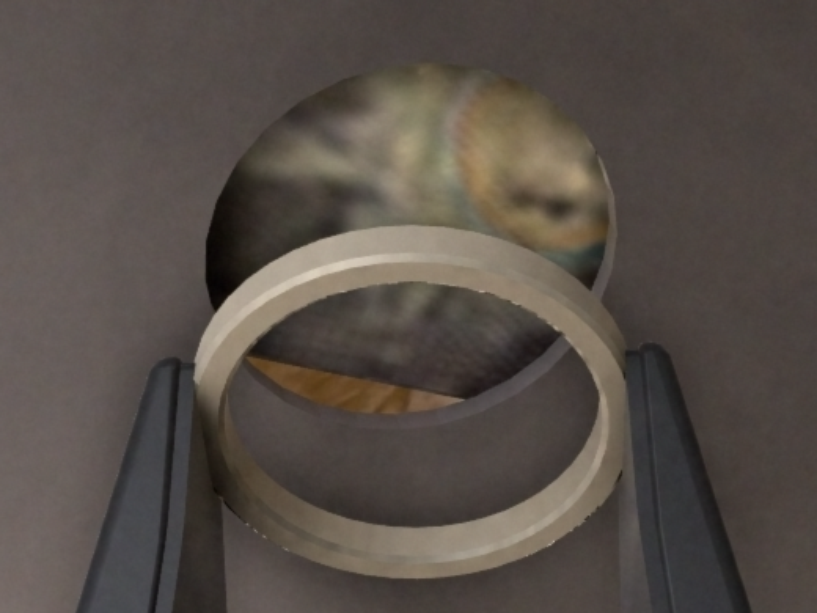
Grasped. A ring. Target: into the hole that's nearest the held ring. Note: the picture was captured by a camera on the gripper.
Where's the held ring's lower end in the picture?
(415,398)

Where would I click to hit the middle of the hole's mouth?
(415,256)

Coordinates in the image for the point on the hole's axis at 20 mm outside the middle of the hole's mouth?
(472,406)

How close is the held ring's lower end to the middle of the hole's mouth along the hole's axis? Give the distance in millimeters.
12.1 mm

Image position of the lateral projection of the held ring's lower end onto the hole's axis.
(448,342)

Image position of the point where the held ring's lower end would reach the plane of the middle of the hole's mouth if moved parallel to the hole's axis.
(384,308)

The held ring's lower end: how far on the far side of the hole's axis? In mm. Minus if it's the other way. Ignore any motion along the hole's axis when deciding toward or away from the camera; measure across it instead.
+3.4

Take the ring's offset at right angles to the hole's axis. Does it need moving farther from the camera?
No.

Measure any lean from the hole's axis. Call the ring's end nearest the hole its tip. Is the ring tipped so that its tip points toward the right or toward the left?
Its tip points toward the right.

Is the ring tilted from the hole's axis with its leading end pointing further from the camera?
No

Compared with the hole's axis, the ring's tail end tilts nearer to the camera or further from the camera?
Further
